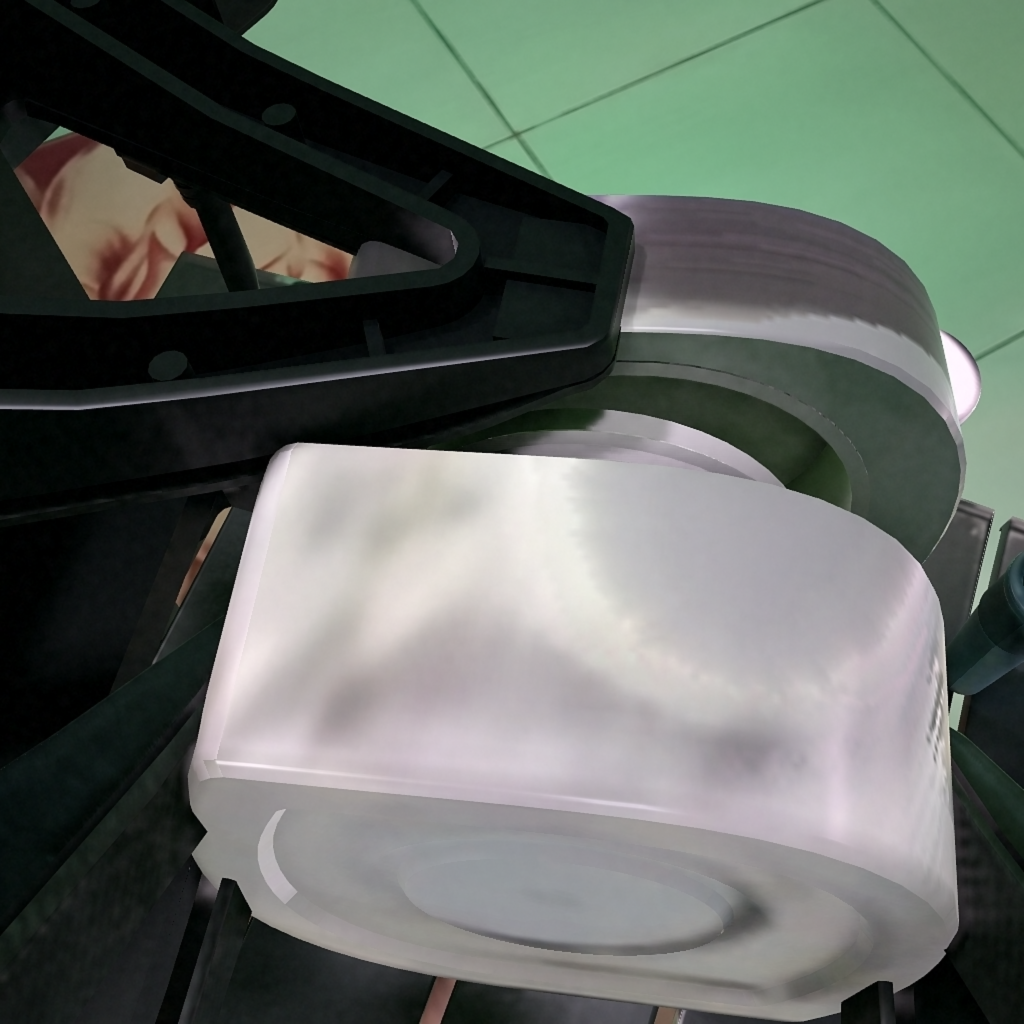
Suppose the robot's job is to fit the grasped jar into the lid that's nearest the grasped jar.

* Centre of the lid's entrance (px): [629, 515]
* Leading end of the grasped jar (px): [595, 538]
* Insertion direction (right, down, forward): [0.07, -0.84, 0.54]
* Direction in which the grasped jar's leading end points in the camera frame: [0.13, -0.82, 0.56]
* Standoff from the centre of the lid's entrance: 3 mm
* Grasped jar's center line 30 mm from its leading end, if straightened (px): [582, 887]
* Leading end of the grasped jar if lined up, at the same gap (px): [628, 540]
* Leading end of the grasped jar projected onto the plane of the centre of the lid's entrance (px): [596, 513]

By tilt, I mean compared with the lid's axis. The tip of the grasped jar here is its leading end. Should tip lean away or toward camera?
toward

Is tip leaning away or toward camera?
away

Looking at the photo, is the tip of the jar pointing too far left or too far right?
It's pointing too far right.

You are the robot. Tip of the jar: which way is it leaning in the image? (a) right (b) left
a

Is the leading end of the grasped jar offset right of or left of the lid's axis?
Left

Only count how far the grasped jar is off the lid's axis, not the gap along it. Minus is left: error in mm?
-3 mm
